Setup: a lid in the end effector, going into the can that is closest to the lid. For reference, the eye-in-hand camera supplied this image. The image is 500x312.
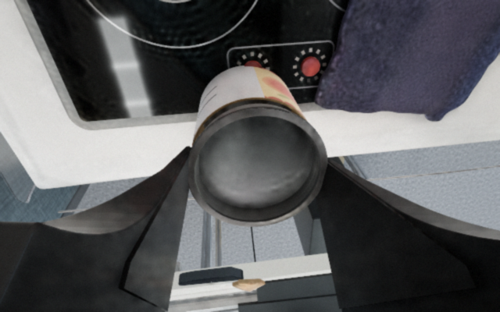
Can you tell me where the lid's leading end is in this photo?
[255, 161]
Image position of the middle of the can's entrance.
[253, 154]
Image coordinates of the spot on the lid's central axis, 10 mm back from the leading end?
[258, 172]
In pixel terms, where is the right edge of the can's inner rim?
[312, 143]
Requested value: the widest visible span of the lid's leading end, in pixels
122 px
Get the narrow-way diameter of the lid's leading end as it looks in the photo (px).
104 px
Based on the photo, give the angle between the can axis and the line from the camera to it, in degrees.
35 degrees
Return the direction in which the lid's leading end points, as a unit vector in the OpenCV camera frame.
[-0.09, -0.50, 0.86]
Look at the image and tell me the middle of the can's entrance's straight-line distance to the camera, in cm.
14.6 cm
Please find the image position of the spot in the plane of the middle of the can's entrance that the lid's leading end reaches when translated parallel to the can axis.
[254, 153]
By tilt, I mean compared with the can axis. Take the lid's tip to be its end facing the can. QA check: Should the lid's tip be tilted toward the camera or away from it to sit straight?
The tip should be tilted 5° toward the camera.
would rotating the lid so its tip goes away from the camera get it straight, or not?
no
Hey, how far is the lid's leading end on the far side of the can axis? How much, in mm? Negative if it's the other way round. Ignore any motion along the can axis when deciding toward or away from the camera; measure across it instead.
-0.9
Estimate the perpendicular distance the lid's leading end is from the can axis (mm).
0.9 mm
